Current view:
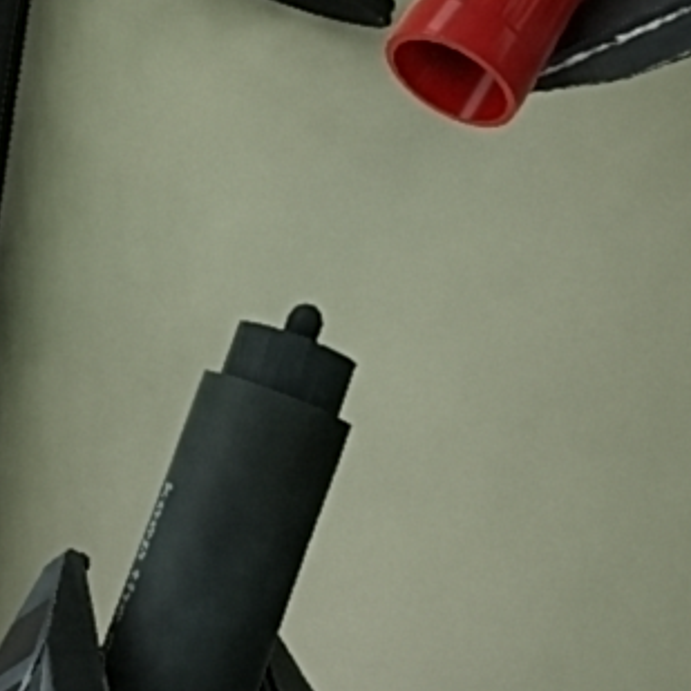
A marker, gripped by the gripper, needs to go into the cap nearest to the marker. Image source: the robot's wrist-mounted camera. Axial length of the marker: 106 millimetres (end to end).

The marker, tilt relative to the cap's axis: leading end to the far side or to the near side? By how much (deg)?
near side, 3.2°
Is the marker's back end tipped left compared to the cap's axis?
no
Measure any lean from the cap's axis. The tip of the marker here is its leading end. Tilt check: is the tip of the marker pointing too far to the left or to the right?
left
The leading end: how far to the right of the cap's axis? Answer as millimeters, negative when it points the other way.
0.2
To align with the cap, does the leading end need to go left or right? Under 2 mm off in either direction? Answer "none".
none
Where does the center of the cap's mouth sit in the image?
(449, 81)
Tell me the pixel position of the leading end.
(311, 304)
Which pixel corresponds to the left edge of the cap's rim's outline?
(394, 49)
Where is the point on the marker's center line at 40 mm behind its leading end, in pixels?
(194, 625)
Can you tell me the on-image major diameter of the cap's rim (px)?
128 px
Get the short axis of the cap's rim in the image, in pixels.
60 px
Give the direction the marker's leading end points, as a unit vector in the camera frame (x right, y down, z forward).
[0.35, -0.92, 0.19]
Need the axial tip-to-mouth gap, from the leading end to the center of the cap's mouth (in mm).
35.4 mm
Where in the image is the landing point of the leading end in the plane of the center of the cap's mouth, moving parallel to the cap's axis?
(451, 81)
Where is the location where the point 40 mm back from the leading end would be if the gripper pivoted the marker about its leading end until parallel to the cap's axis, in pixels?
(129, 594)
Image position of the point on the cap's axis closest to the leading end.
(309, 303)
